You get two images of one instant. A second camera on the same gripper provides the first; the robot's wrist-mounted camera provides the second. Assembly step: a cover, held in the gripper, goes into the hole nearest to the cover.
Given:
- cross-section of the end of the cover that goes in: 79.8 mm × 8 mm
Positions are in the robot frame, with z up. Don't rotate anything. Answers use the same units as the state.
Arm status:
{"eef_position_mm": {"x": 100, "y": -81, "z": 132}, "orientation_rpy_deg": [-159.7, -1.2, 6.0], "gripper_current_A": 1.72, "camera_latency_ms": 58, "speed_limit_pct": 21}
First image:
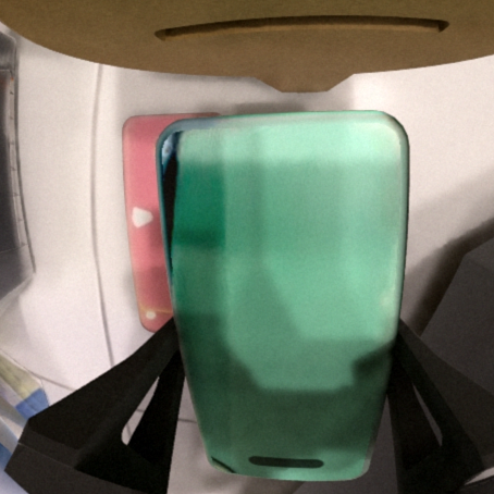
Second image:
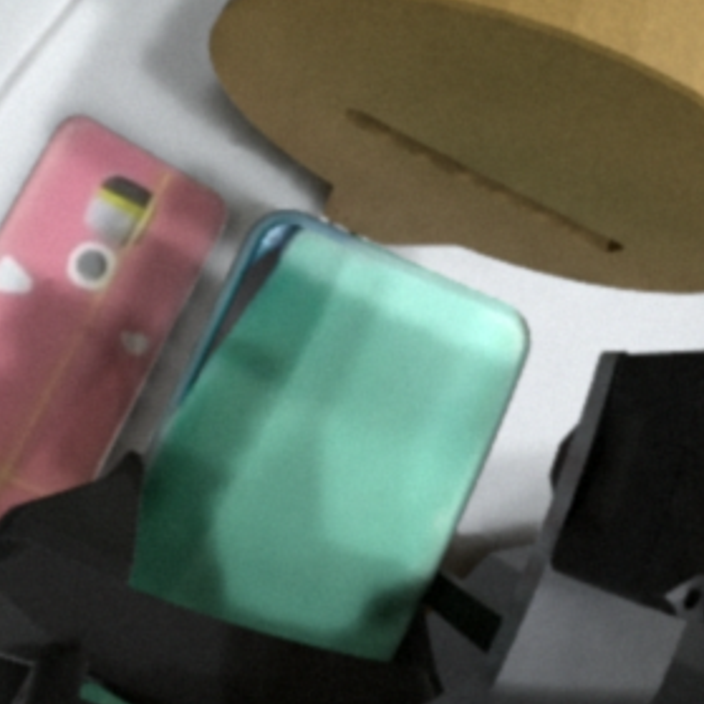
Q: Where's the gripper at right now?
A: {"x": 100, "y": -81, "z": 132}
